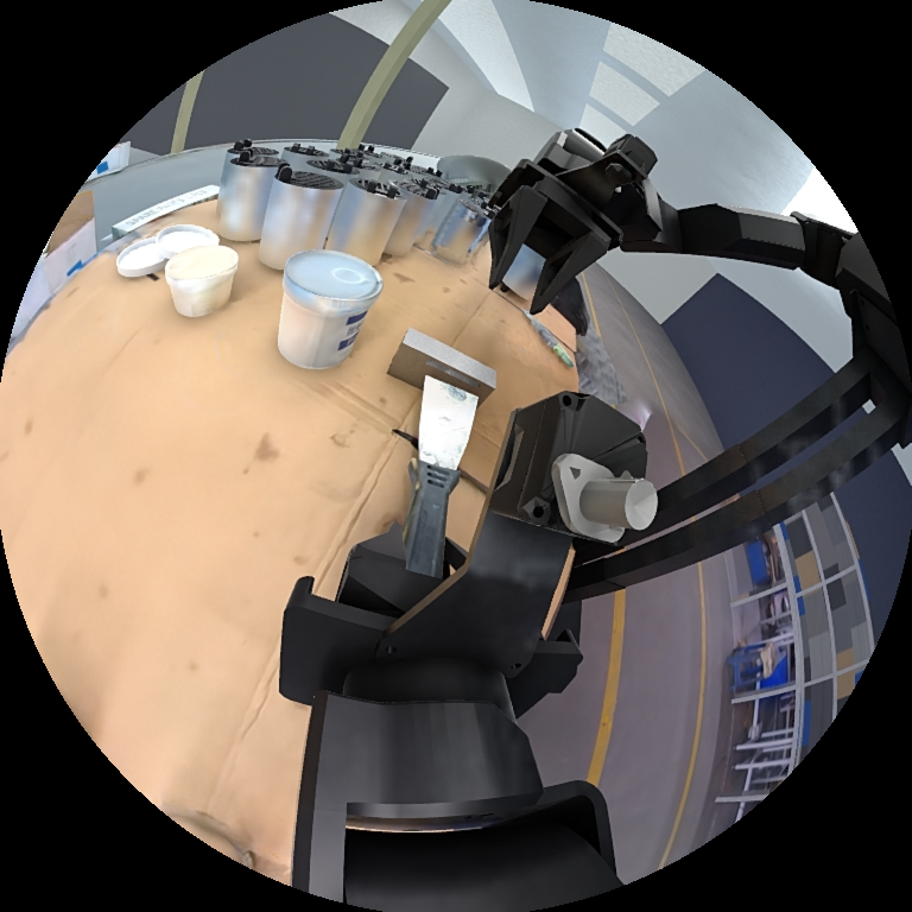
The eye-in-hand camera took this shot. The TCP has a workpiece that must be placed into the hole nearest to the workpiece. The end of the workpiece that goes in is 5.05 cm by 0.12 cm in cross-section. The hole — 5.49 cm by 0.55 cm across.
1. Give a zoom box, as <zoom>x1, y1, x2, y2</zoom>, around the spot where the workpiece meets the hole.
<zoom>300, 290, 600, 590</zoom>
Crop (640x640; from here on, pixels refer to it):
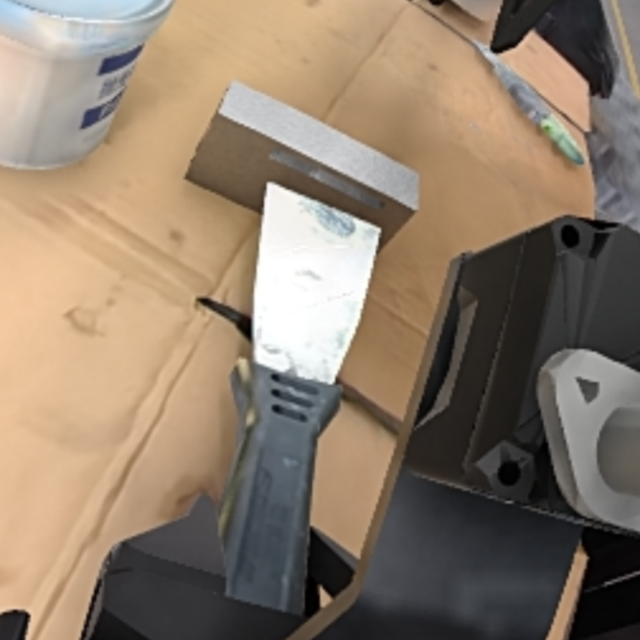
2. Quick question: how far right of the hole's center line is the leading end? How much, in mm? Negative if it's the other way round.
0
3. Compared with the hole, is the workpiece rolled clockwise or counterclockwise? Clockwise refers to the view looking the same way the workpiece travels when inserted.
Counterclockwise
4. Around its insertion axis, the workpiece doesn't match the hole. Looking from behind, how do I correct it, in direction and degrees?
Clockwise by 5.9°
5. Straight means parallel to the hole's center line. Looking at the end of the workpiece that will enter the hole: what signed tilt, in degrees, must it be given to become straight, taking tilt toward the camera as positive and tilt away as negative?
5.4°
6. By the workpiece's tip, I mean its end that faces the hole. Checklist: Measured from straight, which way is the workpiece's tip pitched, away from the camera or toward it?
The tip is pitched 5.4° away from the camera.
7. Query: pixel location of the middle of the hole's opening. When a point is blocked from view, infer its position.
[328, 179]
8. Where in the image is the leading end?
[324, 205]
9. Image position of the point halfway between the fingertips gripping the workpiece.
[251, 529]
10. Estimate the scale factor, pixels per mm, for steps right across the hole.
2.3
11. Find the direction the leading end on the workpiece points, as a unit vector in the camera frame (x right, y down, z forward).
[0.11, -0.74, 0.67]
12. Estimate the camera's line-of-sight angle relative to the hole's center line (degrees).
39.1 degrees
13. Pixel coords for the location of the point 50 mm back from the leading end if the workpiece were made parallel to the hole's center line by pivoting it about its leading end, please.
[308, 295]
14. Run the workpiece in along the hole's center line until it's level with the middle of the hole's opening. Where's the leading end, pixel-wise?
[329, 178]
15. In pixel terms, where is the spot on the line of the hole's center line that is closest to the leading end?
[323, 206]
